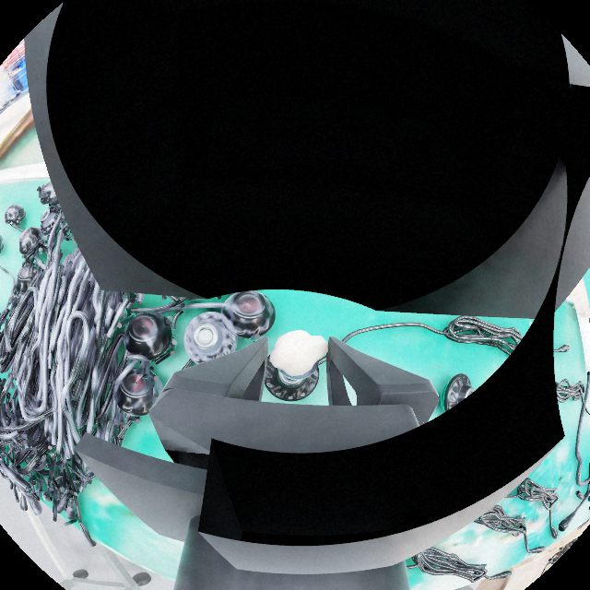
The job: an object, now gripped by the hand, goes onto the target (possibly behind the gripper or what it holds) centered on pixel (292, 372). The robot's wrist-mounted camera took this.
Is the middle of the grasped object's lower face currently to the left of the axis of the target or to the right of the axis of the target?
Right

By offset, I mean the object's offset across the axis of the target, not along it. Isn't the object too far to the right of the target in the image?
Yes

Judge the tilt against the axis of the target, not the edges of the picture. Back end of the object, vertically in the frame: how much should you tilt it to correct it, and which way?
4°, down

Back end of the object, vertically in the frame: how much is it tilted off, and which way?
4°, up

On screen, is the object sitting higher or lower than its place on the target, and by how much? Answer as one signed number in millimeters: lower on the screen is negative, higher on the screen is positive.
+6 mm

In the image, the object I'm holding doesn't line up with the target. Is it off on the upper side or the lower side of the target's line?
upper

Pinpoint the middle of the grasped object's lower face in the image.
(296, 358)

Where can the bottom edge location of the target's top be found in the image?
(291, 386)

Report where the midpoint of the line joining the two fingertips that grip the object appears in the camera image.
(297, 346)

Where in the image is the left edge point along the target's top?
(277, 372)

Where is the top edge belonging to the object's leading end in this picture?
(296, 337)

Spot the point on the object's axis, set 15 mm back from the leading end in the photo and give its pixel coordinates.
(297, 353)

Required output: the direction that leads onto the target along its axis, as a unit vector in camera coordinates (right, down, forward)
[-0.07, 0.35, 0.93]

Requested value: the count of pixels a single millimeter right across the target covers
1.5

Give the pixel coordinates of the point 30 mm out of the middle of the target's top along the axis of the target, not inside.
(295, 369)

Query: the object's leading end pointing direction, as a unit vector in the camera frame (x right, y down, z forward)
[-0.02, 0.41, 0.91]

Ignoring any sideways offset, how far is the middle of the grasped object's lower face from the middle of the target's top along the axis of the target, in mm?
Can't tell exactly when looking along the axis: probably 21 to 39 mm. A look from the side would settle it.

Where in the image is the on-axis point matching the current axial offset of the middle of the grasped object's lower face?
(294, 369)

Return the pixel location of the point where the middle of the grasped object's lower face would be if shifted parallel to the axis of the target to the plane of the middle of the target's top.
(293, 362)
